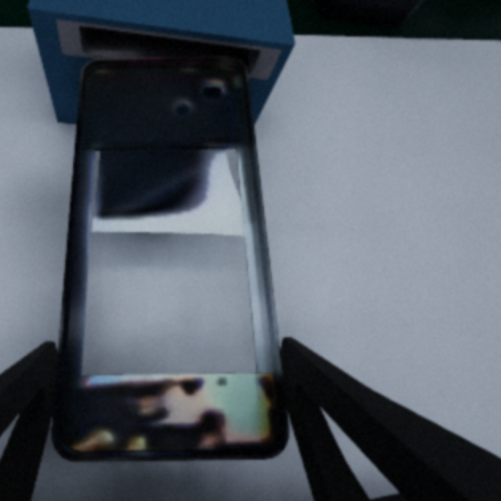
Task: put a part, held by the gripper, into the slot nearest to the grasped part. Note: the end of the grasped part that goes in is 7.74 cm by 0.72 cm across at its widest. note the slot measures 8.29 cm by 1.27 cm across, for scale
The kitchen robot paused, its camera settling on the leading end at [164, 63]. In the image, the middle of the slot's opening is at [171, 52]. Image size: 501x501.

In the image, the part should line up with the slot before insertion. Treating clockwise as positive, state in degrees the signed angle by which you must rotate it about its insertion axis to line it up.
+7°
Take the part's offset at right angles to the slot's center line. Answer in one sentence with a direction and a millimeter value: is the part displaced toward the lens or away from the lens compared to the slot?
It is displaced 3.8 mm away from the lens.
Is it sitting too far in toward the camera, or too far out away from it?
Too far out away from it
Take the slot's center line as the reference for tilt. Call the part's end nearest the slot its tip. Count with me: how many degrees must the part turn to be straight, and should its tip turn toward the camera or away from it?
4 degrees, away from the camera.
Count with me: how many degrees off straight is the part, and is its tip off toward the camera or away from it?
4 degrees, toward the camera.
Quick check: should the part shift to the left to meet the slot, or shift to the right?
It should shift to the right.
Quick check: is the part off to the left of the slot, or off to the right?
It's off to the left.
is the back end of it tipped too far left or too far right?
right
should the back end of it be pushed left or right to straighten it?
left
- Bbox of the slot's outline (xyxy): [78, 25, 261, 75]
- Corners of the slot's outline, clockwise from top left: [78, 25], [261, 50], [251, 75], [82, 53]
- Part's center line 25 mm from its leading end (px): [164, 105]
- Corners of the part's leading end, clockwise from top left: [90, 57], [237, 55], [234, 68], [93, 70]
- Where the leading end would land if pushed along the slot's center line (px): [164, 59]
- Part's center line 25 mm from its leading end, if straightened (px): [163, 102]
